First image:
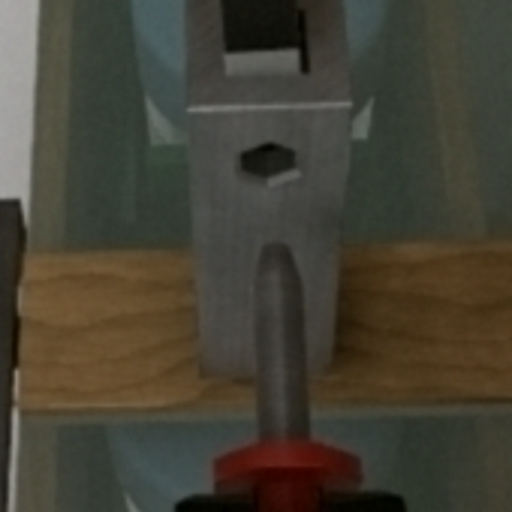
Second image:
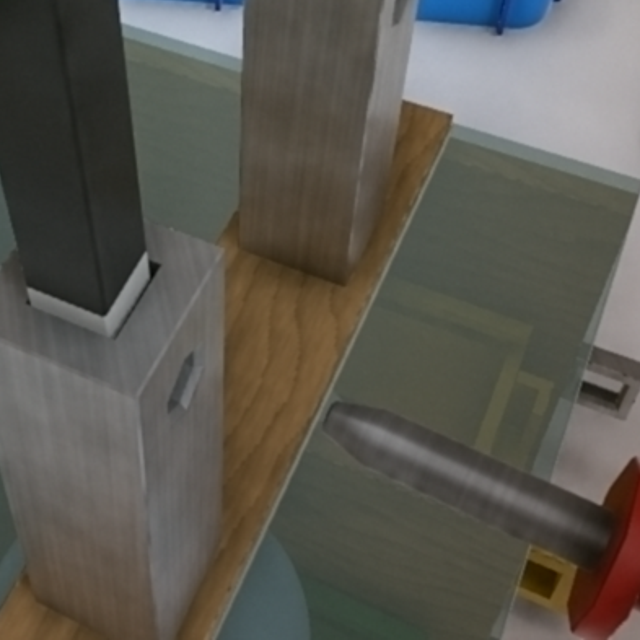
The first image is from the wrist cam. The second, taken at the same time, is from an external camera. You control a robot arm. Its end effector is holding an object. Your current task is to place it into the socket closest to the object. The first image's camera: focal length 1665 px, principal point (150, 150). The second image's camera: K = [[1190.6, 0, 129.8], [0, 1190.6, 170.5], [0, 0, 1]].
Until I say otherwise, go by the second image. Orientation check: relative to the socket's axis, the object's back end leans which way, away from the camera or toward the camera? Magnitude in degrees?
away, 4.3 degrees
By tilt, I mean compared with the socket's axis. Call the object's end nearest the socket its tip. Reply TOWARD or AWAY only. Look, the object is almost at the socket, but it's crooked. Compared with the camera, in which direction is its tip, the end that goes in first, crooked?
TOWARD
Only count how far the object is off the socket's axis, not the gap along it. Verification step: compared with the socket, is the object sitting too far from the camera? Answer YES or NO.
NO
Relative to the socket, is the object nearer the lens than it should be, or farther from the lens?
Nearer
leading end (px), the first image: (275, 247)
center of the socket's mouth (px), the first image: (268, 164)
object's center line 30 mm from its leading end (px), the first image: (286, 493)
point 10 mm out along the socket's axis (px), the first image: (272, 231)
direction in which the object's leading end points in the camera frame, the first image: [0.00, -0.86, 0.51]
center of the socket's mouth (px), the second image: (185, 384)
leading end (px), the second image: (326, 415)
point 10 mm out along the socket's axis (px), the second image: (272, 420)
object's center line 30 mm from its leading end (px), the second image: (634, 556)
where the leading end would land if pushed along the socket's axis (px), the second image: (184, 357)
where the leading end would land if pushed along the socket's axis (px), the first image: (269, 141)
